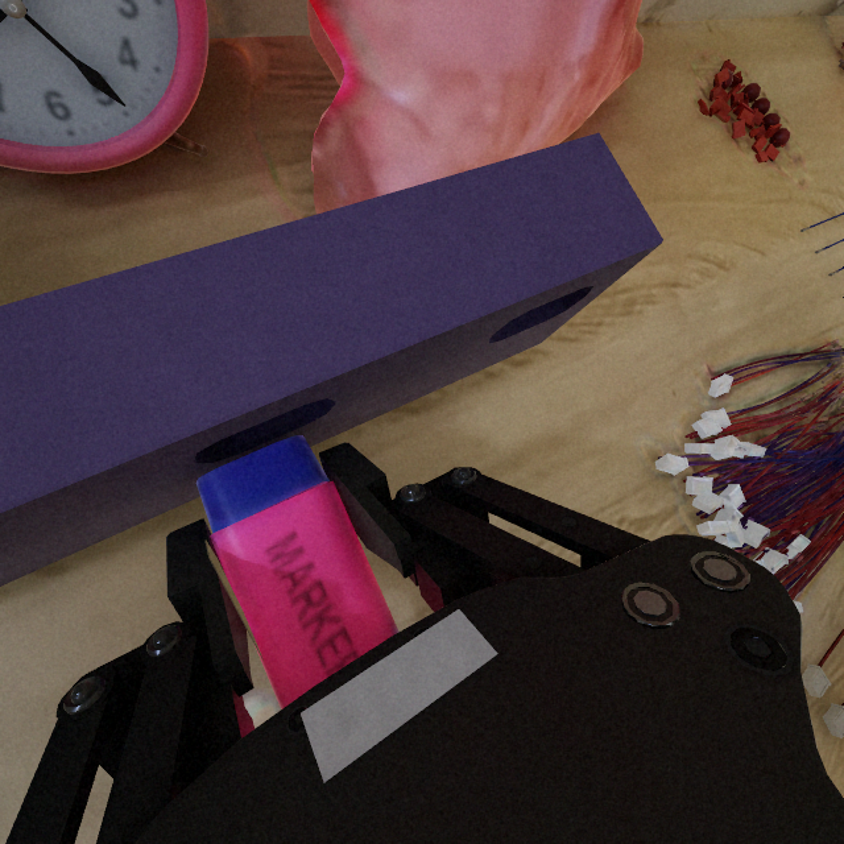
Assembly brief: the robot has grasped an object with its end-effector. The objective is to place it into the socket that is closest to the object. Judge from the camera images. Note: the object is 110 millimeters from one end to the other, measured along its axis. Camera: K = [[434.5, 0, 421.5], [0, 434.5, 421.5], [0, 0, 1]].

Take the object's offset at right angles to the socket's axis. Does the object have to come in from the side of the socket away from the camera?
Yes
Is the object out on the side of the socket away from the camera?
Yes
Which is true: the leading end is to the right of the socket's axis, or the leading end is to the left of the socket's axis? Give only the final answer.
left
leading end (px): (252, 458)
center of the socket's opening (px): (268, 431)
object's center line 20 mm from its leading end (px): (291, 545)
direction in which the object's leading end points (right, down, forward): [-0.45, -0.89, 0.10]
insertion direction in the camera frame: [-0.45, -0.89, 0.10]
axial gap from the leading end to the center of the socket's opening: 3 mm
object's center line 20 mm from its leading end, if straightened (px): (291, 545)
